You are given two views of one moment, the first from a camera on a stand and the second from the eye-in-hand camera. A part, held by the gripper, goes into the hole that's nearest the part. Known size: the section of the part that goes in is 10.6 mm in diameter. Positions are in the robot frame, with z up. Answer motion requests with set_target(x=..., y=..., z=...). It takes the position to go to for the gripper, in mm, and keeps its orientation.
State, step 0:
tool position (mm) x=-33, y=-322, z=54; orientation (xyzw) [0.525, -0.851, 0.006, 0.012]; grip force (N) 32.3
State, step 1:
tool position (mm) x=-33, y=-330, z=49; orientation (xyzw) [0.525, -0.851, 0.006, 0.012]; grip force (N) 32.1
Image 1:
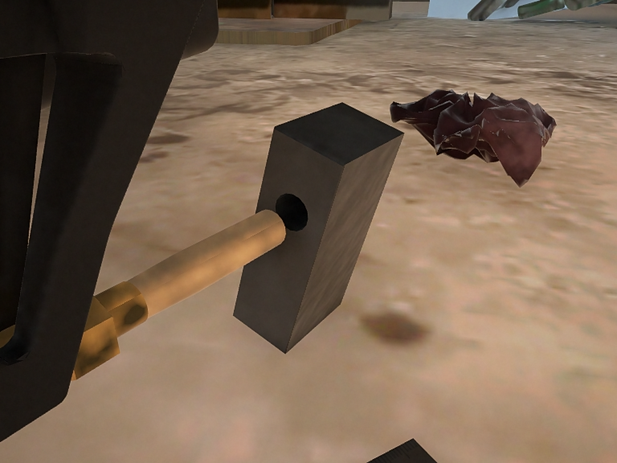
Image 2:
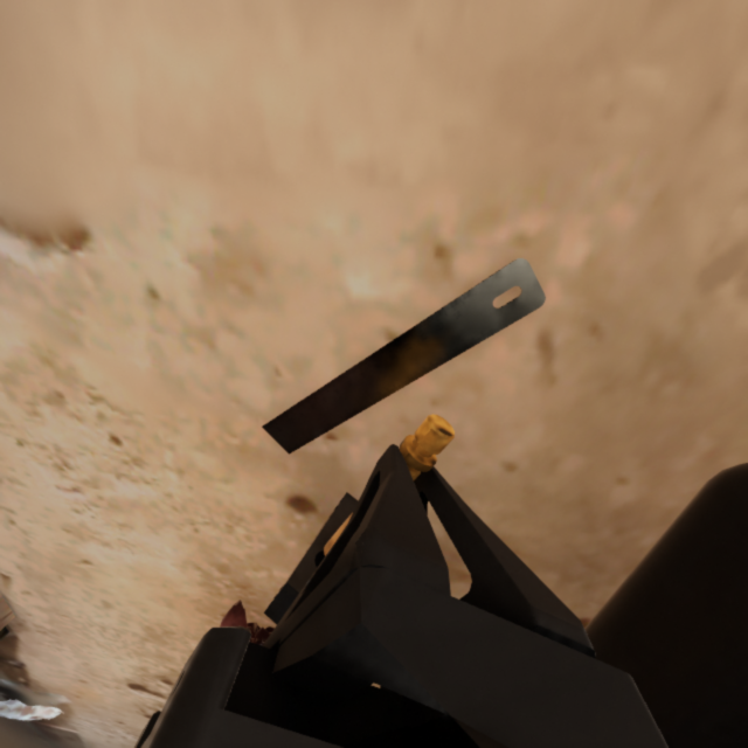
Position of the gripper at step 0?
x=-33, y=-322, z=54
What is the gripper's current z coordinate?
49 mm
